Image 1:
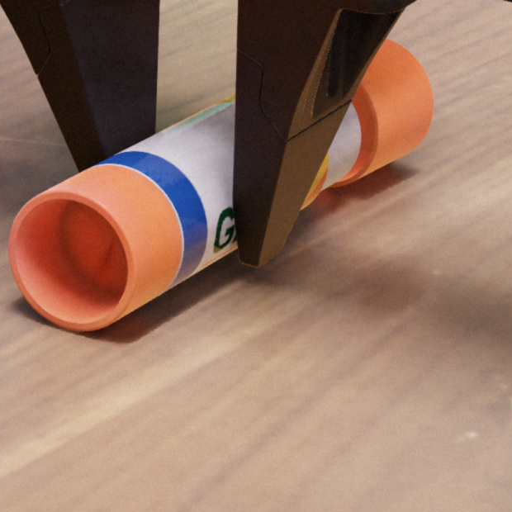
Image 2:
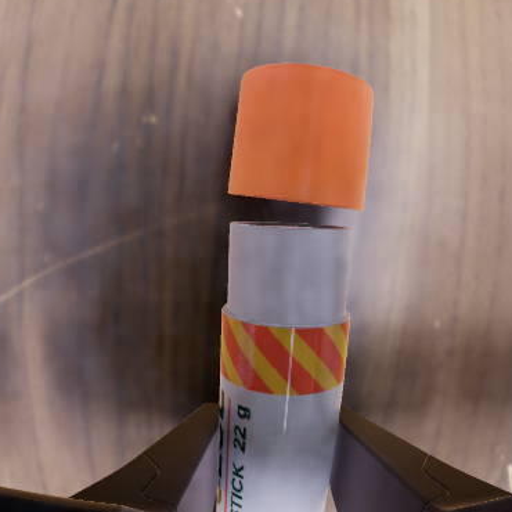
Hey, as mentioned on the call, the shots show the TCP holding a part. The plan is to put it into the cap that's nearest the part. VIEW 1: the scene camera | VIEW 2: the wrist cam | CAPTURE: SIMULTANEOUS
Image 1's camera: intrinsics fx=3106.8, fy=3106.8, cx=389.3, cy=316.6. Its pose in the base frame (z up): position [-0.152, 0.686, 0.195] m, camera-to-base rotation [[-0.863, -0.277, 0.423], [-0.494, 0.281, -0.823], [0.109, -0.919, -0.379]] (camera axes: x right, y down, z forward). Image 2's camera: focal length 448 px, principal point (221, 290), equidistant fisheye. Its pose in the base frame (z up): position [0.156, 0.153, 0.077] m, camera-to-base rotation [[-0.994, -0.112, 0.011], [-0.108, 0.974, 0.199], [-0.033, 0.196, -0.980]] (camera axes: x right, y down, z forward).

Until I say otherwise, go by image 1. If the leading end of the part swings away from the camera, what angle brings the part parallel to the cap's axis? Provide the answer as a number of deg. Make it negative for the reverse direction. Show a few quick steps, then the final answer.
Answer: If it were straight, the part would be seen about 35° from end-on
It's seen about 30° from end-on
Its back end leans 35 - 30 = 5° closer to the camera, so its leading end points farther from the camera
Answer: -5
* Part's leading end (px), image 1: (307, 129)
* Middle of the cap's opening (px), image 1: (321, 123)
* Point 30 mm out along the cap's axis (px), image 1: (244, 158)
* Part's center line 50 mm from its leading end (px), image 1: (192, 193)
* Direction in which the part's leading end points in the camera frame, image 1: [0.42, -0.30, 0.86]
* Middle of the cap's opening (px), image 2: (295, 201)
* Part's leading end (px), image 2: (290, 224)
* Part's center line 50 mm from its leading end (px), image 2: (276, 445)
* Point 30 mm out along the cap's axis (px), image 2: (276, 343)
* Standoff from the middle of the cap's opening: 4.8 mm
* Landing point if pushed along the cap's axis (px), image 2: (293, 201)
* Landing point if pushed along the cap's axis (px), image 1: (319, 124)

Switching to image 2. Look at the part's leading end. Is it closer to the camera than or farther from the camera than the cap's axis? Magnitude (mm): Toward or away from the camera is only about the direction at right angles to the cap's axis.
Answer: Farther, 0.2 mm

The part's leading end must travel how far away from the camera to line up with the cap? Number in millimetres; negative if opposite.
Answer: -0.2
